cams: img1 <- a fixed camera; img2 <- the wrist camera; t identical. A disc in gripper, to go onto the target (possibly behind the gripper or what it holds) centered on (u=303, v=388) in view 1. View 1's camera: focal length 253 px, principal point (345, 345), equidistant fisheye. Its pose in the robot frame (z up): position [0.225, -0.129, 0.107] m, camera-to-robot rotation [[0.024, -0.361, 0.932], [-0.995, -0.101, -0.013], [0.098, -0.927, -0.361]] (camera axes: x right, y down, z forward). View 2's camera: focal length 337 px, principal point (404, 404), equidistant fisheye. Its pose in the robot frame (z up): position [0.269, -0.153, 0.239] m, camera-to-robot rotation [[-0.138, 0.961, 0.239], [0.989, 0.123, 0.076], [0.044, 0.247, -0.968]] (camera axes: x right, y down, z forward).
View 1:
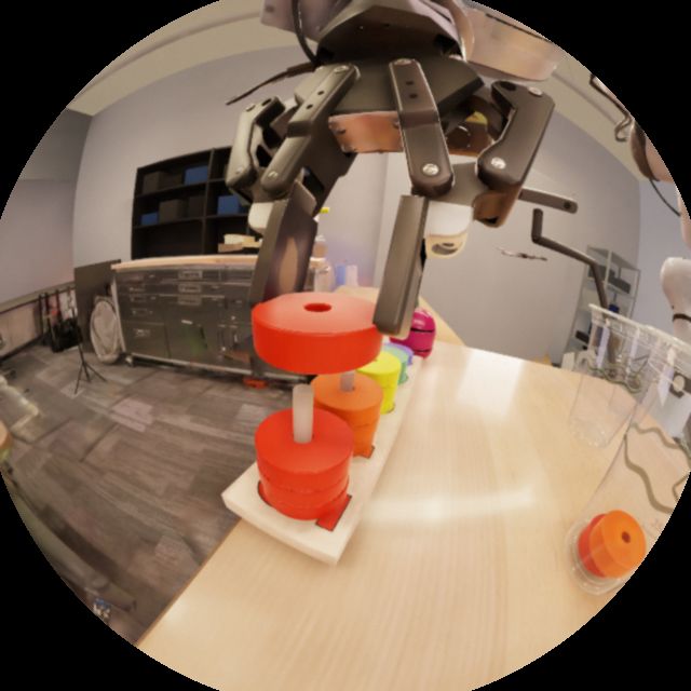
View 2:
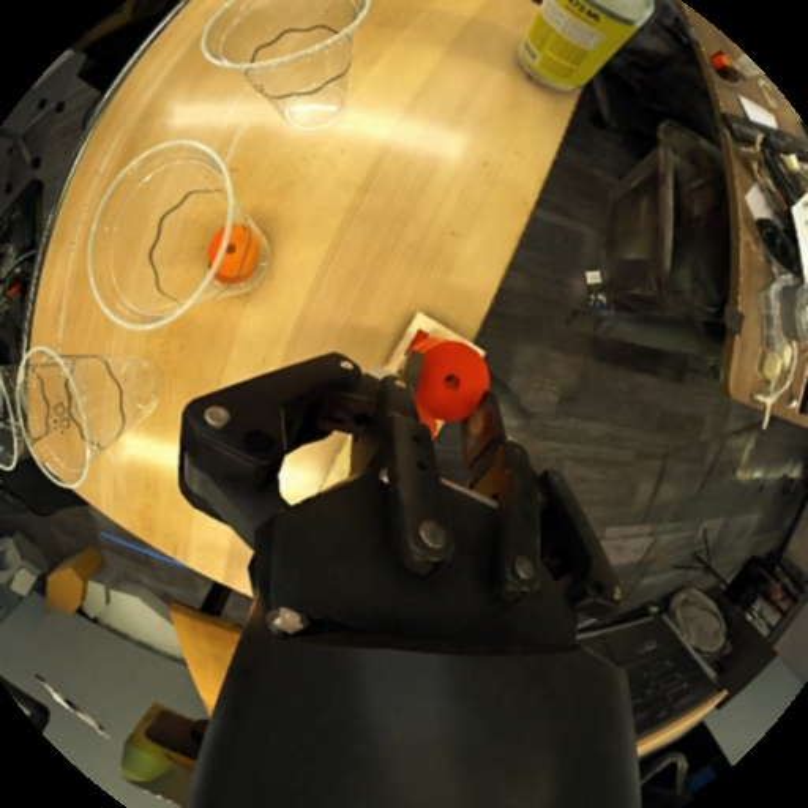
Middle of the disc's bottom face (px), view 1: (318, 341)
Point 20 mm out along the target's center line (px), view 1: (305, 329)
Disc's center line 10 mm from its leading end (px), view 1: (318, 308)
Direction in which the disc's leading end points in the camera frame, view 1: [-0.06, 0.90, 0.43]
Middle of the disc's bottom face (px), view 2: (446, 379)
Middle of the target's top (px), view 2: (448, 376)
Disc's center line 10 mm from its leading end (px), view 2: (451, 381)
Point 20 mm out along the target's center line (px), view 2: (455, 383)
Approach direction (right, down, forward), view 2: [-0.04, -0.25, 0.97]
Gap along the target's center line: 17.1 mm
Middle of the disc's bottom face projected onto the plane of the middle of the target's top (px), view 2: (441, 373)
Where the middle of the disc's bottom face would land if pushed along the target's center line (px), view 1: (315, 391)
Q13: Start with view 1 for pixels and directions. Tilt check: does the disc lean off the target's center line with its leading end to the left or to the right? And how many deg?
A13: 2 deg right
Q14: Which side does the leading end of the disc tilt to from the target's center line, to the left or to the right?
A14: Right
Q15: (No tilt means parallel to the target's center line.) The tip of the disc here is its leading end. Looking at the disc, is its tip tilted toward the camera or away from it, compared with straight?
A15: away
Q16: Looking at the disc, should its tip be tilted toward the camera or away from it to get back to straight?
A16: toward
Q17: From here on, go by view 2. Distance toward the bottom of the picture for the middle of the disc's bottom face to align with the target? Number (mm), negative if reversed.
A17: 1.5
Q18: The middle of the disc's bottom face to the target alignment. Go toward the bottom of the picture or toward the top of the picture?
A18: Down
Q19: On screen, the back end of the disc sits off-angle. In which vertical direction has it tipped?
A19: Up
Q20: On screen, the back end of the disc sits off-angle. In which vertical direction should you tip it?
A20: Down
